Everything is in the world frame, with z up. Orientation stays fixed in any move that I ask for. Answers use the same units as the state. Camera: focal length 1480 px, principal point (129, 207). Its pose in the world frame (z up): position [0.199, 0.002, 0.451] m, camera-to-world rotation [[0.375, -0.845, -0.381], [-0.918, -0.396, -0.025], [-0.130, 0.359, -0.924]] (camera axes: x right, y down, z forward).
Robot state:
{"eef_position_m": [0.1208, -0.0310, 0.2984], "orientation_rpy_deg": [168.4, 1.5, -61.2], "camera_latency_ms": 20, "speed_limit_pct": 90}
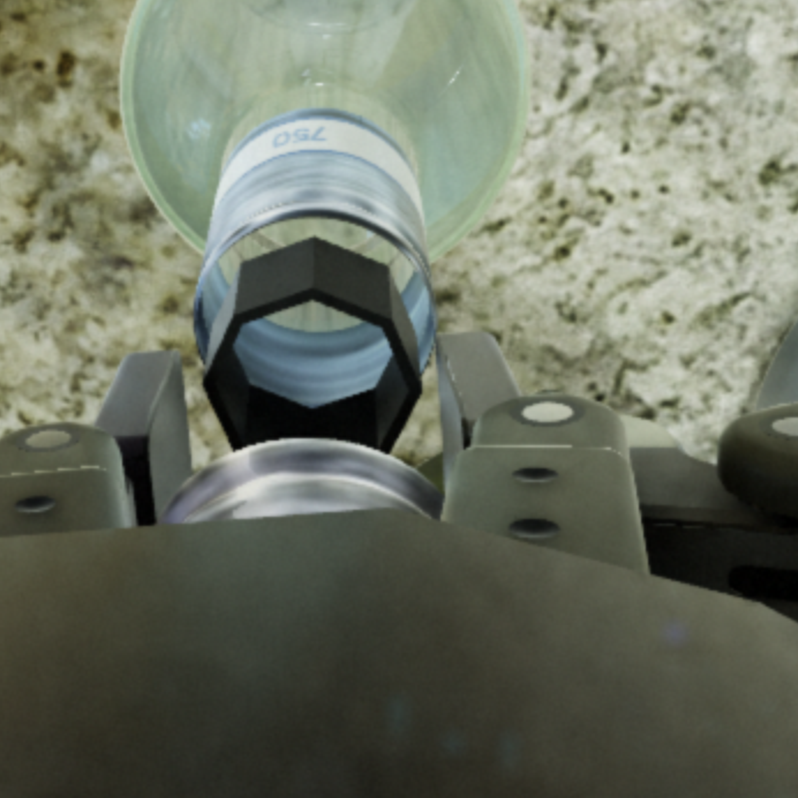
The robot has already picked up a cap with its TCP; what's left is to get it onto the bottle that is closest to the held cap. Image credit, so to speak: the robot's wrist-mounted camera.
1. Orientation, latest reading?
[168.4, 1.5, -61.2]
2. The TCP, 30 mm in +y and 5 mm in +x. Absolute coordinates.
[0.1258, -0.0010, 0.2984]
